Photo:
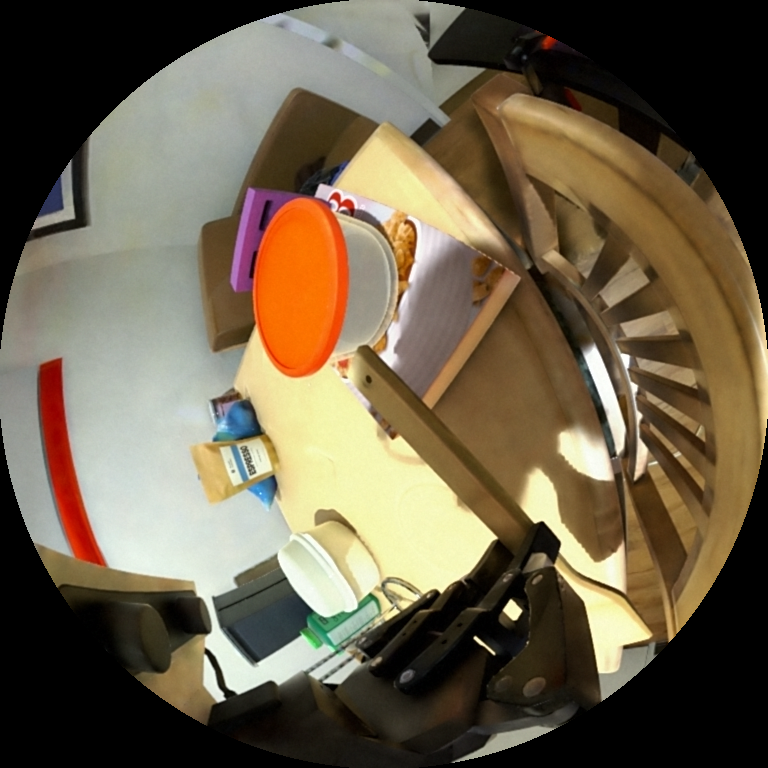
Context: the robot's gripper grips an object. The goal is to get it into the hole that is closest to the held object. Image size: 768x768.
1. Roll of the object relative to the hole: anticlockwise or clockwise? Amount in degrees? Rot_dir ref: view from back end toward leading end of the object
Anticlockwise, 3 degrees
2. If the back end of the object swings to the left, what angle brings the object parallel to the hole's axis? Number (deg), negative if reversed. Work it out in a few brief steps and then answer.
Leading end at x=355, y=360
50 mm back along its center line: x=405, y=416
If it were straight, that would be at x=403, y=417
The difference has a component of 2.5 px to the right
At about 1.64 px/mm, that's 2.5 / 1.64 = 1.5 mm
Its back end leans asin(1.5 / 50) = 2° that way, so its leading end points to the left
Answer: 2
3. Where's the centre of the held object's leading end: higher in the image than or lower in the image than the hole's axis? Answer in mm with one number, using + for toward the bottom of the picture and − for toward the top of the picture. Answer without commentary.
-11.4
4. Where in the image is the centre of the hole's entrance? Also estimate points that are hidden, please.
x=254, y=264
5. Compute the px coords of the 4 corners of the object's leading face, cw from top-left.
x=358, y=344, x=365, y=342, x=352, y=374, x=346, y=376
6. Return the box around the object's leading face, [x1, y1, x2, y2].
[346, 342, 365, 376]
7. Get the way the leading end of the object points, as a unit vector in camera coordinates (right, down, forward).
[-0.63, -0.69, 0.36]
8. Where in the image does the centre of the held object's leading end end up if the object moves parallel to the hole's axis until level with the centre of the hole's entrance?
x=263, y=251
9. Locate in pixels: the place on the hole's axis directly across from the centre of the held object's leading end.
x=339, y=380
